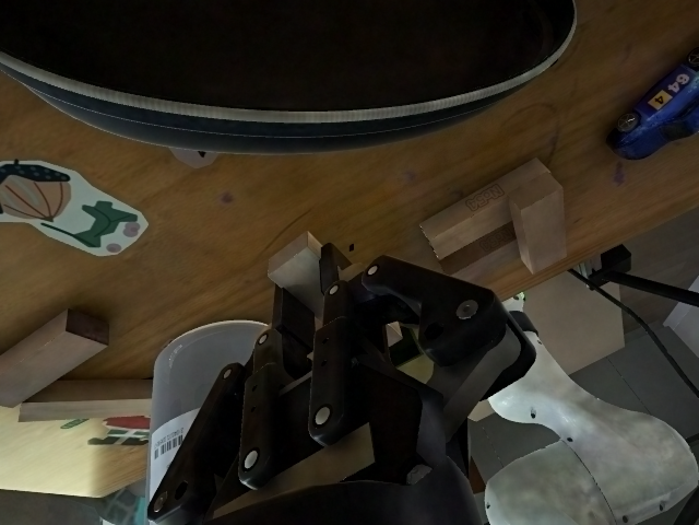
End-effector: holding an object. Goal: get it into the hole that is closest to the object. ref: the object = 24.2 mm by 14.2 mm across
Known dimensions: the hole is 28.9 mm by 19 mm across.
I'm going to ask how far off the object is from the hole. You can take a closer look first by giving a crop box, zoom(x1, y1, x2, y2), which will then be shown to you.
zoom(270, 240, 470, 440)
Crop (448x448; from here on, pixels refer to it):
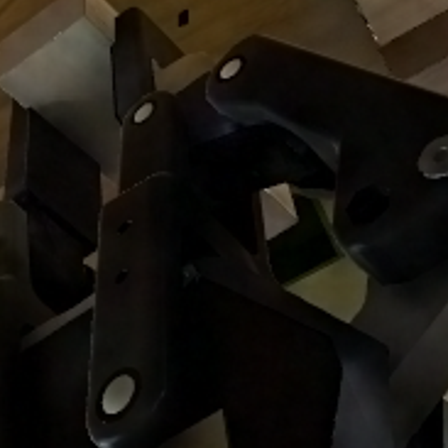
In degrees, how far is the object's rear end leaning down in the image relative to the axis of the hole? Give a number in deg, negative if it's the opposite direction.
-16
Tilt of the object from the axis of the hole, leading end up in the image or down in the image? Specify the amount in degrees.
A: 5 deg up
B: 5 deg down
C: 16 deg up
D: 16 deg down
D
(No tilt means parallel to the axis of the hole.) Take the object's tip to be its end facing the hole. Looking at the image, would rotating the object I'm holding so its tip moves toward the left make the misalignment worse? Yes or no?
No
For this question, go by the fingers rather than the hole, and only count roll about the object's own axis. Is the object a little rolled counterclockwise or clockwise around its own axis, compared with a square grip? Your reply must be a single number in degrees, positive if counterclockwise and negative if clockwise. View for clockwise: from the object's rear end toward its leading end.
-2
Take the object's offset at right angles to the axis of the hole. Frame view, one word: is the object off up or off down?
up
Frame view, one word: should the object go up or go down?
down
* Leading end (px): (252, 226)
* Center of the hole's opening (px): (271, 249)
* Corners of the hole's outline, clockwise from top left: (210, 243), (307, 191), (337, 255), (234, 309)
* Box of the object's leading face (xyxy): [209, 181, 299, 272]
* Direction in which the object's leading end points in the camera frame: [0.61, 0.62, 0.50]
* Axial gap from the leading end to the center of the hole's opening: 11.0 mm
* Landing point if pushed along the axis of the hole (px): (268, 240)
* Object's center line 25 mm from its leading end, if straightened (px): (210, 189)
